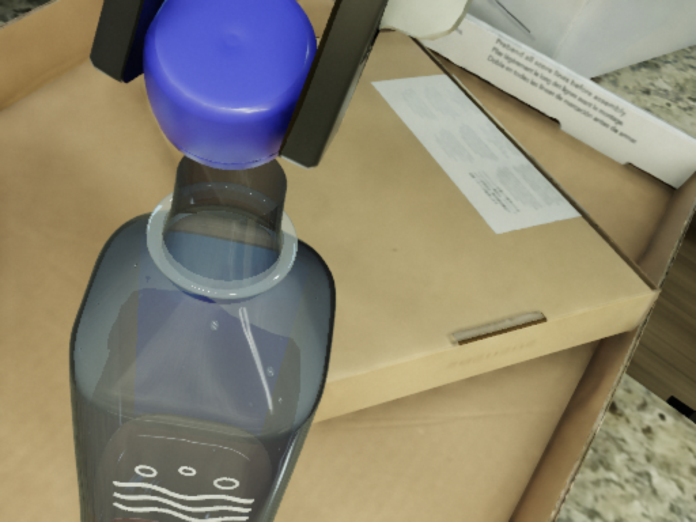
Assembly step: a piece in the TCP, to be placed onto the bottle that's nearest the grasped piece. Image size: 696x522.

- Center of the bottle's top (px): (232, 178)
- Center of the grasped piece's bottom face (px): (231, 101)
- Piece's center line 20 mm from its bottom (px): (232, 46)
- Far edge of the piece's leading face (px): (239, 35)
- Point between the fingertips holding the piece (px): (216, 107)
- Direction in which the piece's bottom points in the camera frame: [-0.15, 0.28, 0.95]
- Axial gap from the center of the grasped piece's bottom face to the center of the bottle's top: 16.0 mm
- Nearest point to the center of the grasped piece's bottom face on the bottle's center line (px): (242, 118)
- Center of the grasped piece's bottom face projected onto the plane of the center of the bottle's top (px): (222, 161)
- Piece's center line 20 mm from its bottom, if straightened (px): (244, 12)

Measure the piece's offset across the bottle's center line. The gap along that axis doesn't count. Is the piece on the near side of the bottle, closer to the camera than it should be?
No

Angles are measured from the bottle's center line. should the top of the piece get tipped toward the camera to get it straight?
no

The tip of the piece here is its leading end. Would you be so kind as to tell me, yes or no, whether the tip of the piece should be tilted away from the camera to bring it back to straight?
No

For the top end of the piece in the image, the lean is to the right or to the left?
left

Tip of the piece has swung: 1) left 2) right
2

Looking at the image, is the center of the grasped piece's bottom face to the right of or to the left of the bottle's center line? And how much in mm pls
Left, 2.5 mm
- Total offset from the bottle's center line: 5.0 mm
